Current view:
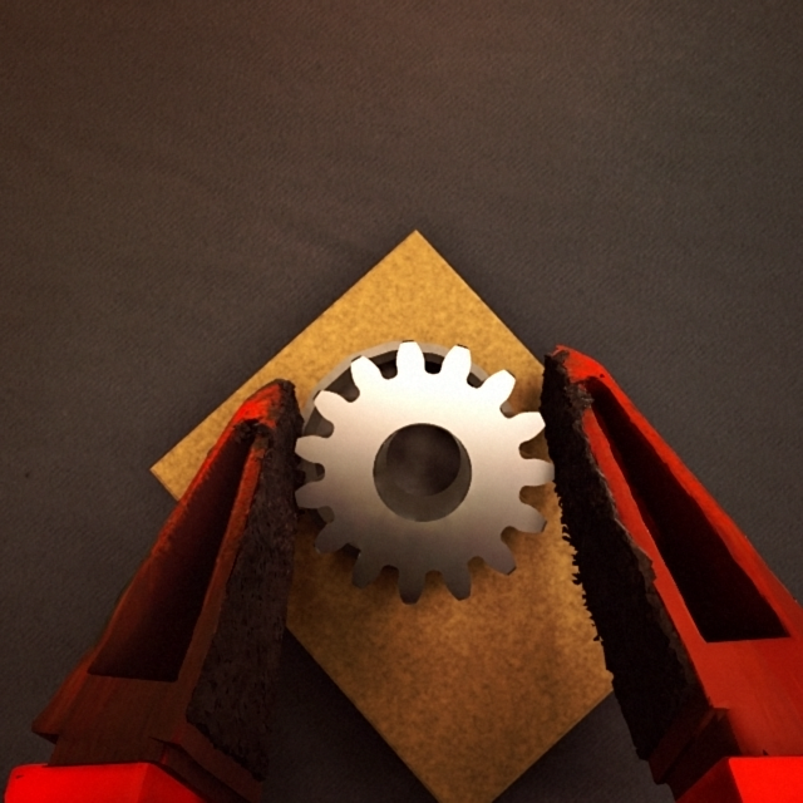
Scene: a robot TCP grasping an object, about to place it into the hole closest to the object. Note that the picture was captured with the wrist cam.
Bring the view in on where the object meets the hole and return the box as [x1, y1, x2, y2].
[190, 200, 620, 630]
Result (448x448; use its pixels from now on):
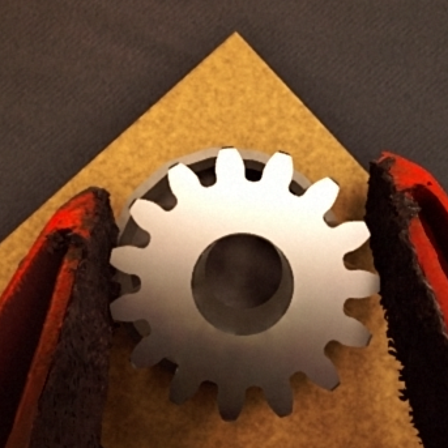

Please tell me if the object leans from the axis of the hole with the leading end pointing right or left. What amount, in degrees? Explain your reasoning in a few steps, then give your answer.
Leading end at (243, 269)
20 mm back along its center line: (242, 280)
If it were straight, that would be at (245, 276)
The difference has a component of 2.6 px left
At about 6.19 px/mm, that's 2.6 / 6.19 = 0.4 mm
Its tail end leans asin(0.4 / 20) = 1° that way, so its leading end points right
Answer: right, 1°

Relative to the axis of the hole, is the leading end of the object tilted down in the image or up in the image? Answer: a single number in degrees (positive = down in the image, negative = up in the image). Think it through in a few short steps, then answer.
Leading end at (243, 269)
20 mm back along its center line: (242, 280)
If it were straight, that would be at (245, 276)
The difference has a component of 4.3 px down in the image
At about 6.21 px/mm, that's 4.3 / 6.21 = 0.7 mm
Its tail end leans asin(0.7 / 20) = 2° that way, so its leading end points up in the image
Answer: -2

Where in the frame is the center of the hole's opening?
(225, 265)

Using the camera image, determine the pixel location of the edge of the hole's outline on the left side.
(116, 265)

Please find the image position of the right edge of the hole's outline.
(335, 265)

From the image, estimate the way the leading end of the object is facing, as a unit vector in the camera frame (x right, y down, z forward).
[0.05, 0.01, 1.00]

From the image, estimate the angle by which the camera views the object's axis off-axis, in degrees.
5°

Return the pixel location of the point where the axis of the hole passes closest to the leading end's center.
(225, 265)

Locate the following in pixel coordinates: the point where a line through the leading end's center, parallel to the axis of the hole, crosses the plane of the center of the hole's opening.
(243, 269)
